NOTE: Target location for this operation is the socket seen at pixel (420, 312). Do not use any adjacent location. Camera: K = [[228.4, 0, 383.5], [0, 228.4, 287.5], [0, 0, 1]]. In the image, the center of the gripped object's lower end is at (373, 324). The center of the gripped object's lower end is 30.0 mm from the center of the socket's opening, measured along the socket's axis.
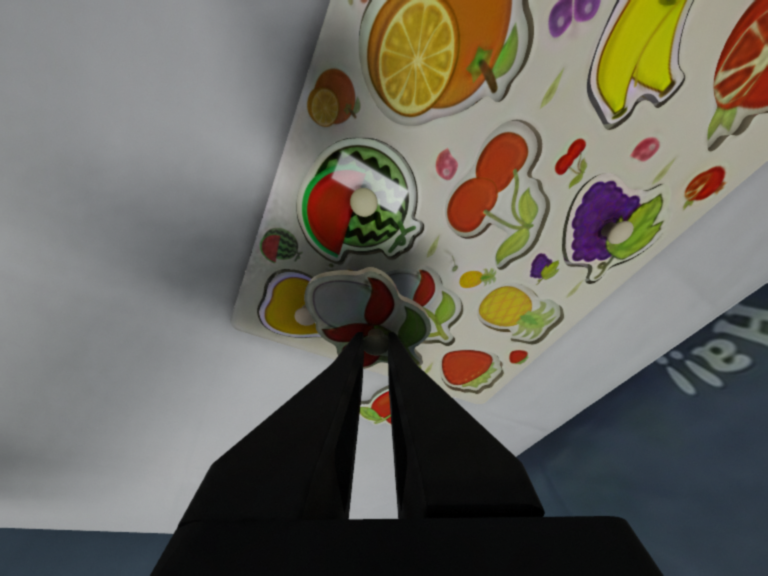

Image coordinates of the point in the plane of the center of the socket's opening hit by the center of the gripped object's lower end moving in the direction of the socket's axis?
(371, 293)

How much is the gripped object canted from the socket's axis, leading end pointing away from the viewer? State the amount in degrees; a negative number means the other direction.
-4

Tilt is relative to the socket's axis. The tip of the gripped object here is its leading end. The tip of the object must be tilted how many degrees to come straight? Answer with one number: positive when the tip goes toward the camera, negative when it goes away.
-4°

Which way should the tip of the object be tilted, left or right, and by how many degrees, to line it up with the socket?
Left, 6 degrees

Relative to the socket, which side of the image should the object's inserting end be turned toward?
Left

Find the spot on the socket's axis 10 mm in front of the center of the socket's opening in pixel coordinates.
(423, 322)

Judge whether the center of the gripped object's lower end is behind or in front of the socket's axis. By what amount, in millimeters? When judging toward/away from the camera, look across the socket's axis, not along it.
in front, 24 mm
